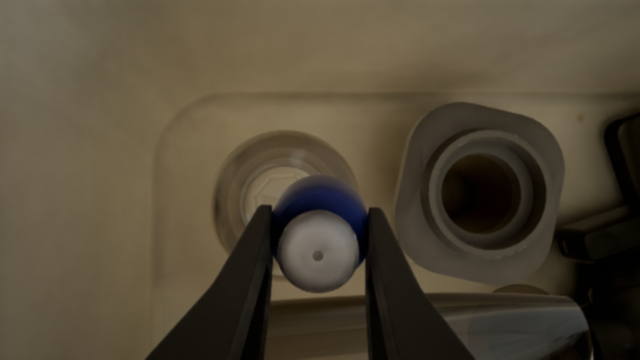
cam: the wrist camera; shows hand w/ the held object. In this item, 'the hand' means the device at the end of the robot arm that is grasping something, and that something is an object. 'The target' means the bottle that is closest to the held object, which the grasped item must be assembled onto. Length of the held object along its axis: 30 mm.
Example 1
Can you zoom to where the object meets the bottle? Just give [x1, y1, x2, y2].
[210, 70, 460, 320]
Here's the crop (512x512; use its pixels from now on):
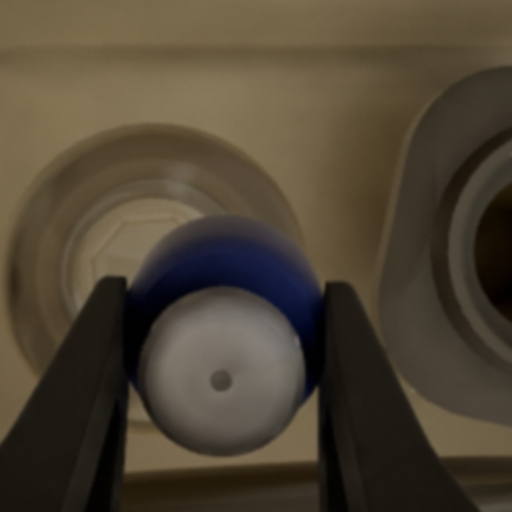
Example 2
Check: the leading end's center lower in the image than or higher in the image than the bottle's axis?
lower
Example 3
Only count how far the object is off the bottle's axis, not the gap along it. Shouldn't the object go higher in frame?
Yes
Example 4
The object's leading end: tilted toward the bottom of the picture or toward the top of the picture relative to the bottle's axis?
up
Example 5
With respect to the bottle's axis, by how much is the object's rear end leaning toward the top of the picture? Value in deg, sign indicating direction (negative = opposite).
-12.7
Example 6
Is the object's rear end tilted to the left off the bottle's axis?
yes
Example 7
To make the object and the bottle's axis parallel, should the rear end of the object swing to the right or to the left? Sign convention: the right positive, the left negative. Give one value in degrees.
4.6
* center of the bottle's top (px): (154, 280)
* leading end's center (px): (226, 310)
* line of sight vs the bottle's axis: 0.6 degrees
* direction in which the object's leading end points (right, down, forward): [0.02, -0.18, 0.98]
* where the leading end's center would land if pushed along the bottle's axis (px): (224, 309)
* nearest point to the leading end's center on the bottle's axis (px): (154, 280)
